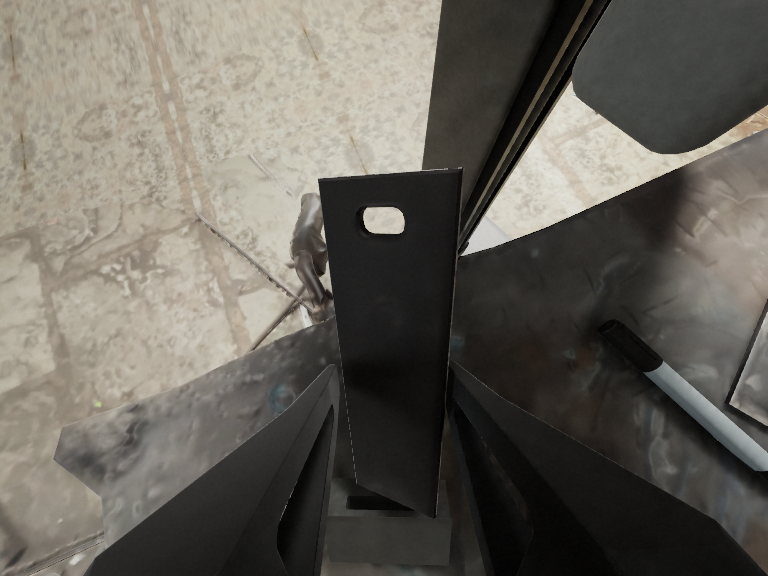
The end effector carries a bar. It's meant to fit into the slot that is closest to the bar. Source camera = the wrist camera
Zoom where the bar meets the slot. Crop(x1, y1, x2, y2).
crop(210, 126, 660, 576)
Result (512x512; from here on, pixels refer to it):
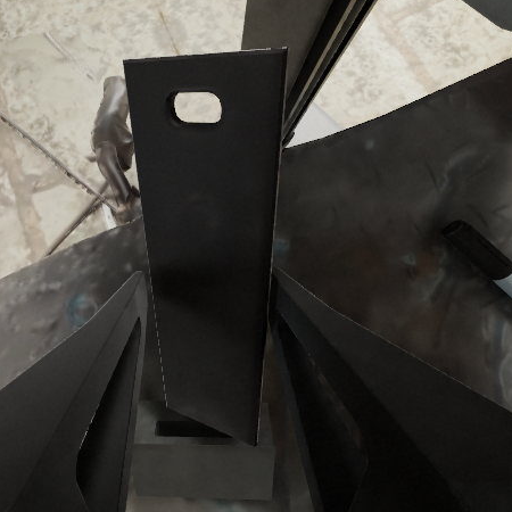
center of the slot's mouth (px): [200, 429]
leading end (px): [210, 422]
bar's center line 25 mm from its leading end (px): [209, 388]
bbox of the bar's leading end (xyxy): [165, 398, 258, 449]
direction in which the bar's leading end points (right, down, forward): [0.03, 0.90, 0.44]
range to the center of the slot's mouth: 20.5 cm
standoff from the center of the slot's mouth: 23 mm
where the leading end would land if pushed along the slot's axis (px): [211, 454]
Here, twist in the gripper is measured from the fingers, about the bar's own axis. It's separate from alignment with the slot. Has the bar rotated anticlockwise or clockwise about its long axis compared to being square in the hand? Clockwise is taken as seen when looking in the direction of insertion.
clockwise
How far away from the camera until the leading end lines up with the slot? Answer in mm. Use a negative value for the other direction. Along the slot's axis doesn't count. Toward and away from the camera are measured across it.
+12
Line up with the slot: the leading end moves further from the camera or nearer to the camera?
further
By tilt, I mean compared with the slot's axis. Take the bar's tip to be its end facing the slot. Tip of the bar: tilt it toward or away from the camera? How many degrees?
Toward, 5.7°
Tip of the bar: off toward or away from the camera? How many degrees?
Away, 5.7°
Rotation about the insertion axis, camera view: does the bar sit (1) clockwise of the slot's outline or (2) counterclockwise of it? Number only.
1
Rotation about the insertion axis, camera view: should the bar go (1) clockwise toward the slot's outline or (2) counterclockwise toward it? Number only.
2
